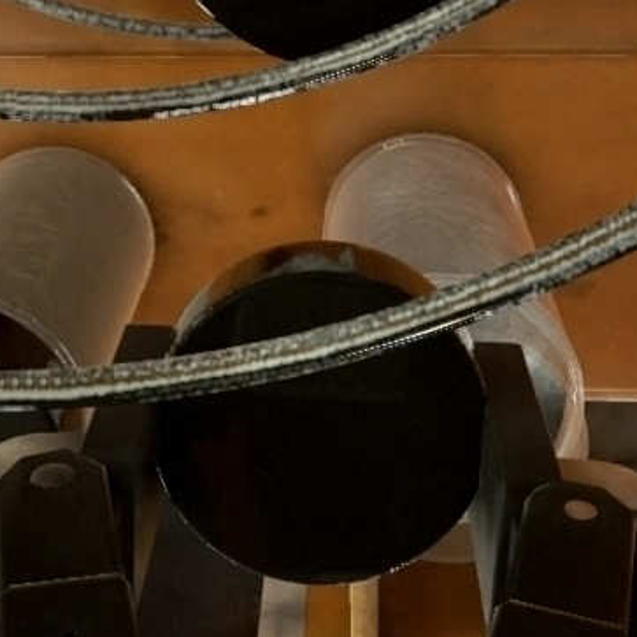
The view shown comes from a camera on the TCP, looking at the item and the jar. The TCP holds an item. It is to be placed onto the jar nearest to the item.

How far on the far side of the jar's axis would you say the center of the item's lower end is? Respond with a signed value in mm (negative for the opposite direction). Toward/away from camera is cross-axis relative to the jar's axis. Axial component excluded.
-16.0
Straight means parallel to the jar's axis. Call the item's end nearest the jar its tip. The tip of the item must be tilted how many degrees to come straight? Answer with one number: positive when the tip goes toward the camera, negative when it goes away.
+5°
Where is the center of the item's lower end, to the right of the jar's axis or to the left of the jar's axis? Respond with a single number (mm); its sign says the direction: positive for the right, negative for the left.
-18.5
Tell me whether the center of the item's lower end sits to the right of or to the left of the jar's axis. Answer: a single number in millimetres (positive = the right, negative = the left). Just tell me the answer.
-18.5
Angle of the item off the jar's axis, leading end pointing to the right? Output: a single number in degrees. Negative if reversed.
-1
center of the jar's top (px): (453, 448)
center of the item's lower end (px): (321, 391)
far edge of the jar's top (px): (457, 563)
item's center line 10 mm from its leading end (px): (319, 425)
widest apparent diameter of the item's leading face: 318 px
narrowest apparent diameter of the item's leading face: 295 px
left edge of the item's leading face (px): (163, 398)
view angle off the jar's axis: 33°
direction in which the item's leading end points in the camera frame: [0.04, -0.19, 0.98]
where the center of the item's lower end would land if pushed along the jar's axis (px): (322, 357)
